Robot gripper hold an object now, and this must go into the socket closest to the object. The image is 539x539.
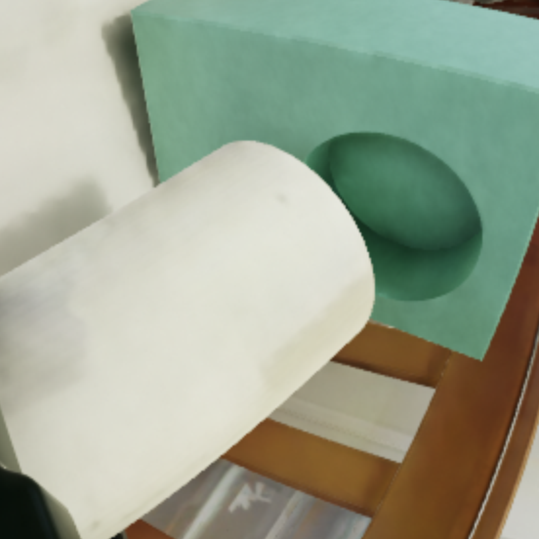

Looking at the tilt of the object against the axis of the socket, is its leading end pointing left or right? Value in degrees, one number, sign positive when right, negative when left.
13
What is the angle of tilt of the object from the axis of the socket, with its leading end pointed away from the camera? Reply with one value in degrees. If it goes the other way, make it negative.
-5
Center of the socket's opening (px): (383, 223)
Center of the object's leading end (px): (282, 245)
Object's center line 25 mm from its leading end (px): (214, 296)
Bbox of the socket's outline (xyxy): [294, 131, 482, 300]
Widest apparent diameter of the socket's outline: 202 px
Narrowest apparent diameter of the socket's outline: 152 px
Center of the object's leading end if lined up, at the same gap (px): (342, 293)
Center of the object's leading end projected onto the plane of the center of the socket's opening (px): (330, 182)
